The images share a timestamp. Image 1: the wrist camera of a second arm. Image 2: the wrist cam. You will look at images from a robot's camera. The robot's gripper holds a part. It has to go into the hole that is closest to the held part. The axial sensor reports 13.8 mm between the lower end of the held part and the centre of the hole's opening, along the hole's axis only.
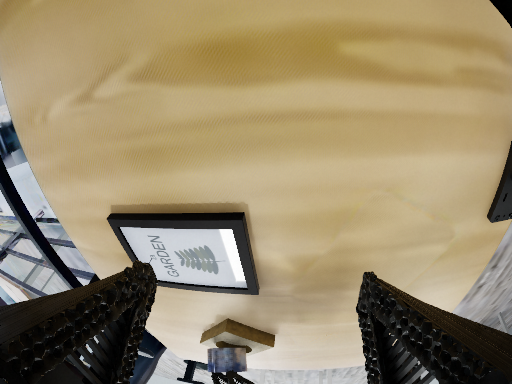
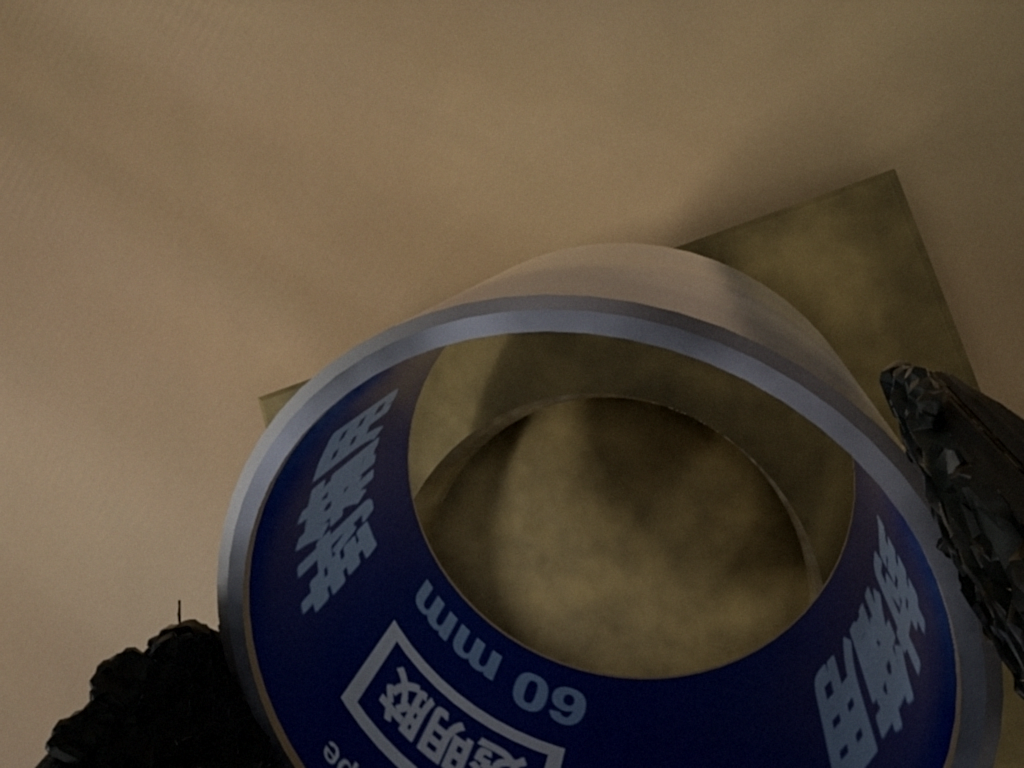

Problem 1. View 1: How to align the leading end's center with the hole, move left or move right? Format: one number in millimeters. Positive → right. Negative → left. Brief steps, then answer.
Leading end at (226, 349), hole at (233, 347)
Gap along the axis ≈ 13.8 mm
Pushed straight in, it lands at (227, 343)
Its miss has a component of 6.6 px left
Scale that way ≈ 0.45 px/mm
Offset = 6.6 / 0.45 = 14.7 mm
So: 14.7

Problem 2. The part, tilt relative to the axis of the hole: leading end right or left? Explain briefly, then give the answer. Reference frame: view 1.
Leading end at (226, 349)
50 mm back along its center line: (227, 370)
If it were straight, that would be at (222, 369)
The difference has a component of 5.4 px right
At about 0.48 px/mm, that's 5.4 / 0.48 = 11.3 mm
Its rear end leans asin(11.3 / 50) = 13° that way, so its leading end points left
So: left

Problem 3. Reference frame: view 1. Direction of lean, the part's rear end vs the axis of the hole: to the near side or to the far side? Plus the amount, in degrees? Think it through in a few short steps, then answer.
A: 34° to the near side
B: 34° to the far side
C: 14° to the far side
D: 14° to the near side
If it were straight, the part would be seen about 72° from end-on
It's seen about 86° from end-on
Its rear end leans 86 - 72 = 14° to the far side, so its leading end points to the near side
So: C

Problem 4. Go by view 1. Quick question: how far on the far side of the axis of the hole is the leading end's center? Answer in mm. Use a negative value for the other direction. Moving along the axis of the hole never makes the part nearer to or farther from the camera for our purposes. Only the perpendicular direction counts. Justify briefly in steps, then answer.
View 1: leading end at (226, 349), hole at (233, 347)
View 2: leading end at (615, 486), hole at (592, 612)
Let g be the gap along the axis, d the offset away from view 1's camera, and s the offset to the right in view 1
s ≈ -14.8 mm
In view 1 it looks 6.3 mm out along the axis: 0.95 g + 0.31 d = 6.3
In view 2 it looks -20.5 mm out along the axis: 0.28 g + 0.91 d + 0.32 s = -20.5
Solving: g = 13.7 mm, d = -21.5 mm
So: -21.5

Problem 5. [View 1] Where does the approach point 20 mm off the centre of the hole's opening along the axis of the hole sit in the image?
(232, 355)

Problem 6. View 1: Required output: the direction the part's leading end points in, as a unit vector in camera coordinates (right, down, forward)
[-0.08, -0.74, 0.67]

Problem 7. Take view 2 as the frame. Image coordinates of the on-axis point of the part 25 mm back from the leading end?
(596, 555)

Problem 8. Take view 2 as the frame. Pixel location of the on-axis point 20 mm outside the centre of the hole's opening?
(576, 642)

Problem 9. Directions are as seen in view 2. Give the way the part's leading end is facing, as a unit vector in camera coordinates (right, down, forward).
[0.24, -0.27, 0.93]

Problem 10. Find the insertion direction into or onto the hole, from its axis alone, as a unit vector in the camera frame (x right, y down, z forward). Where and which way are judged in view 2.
[0.24, 0.05, 0.97]

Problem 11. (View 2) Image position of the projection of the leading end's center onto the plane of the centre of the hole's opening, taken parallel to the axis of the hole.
(623, 480)

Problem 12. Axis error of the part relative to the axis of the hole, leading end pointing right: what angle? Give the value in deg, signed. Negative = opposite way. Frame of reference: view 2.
1

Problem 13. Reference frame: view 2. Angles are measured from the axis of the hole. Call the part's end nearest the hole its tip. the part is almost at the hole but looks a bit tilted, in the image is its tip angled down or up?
its tip is angled up.

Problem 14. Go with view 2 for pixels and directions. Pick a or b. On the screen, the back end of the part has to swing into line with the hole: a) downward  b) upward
b
